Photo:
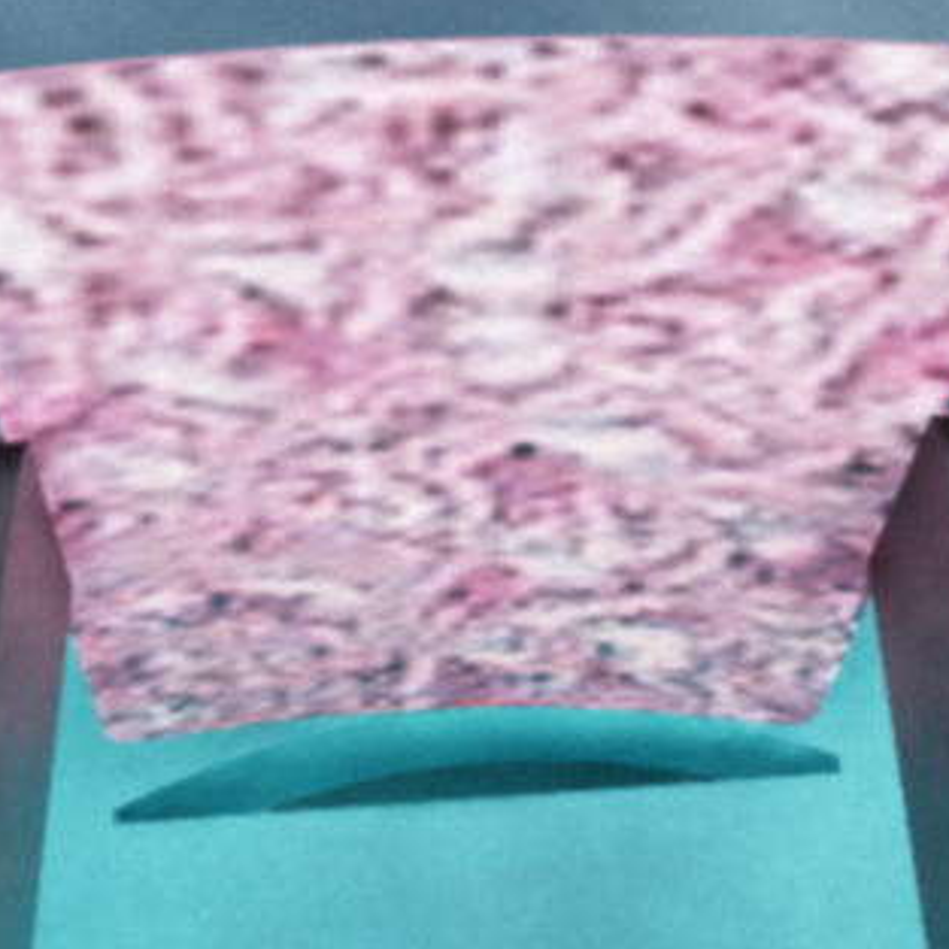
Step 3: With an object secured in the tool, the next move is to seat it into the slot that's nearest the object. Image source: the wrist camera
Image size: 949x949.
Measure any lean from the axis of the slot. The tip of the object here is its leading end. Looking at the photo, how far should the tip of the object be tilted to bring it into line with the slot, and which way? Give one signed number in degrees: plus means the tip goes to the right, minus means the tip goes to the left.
6°
